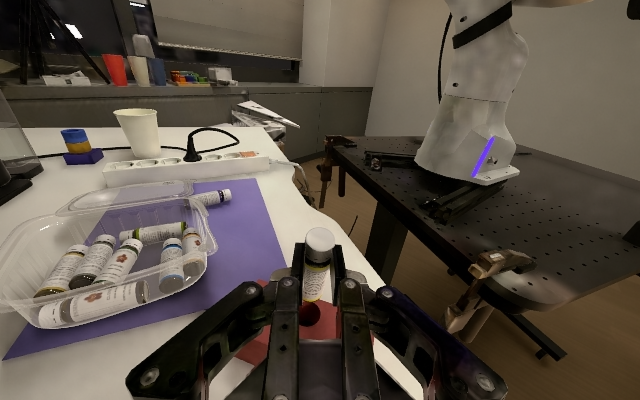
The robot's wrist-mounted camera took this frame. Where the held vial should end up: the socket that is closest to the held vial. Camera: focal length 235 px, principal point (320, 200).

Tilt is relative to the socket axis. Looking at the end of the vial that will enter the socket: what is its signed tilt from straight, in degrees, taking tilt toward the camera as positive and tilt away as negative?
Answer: -14°

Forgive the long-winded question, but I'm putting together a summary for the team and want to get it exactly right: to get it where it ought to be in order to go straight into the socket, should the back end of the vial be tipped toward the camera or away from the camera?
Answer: Away

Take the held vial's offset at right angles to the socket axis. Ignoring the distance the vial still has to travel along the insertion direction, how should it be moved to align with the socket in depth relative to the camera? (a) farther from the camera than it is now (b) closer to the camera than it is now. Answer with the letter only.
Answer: b

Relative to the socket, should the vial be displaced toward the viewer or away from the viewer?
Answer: Toward the viewer

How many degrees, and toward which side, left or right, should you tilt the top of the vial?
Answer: 3 degrees, left

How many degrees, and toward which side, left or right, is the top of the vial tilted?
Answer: 3 degrees, right
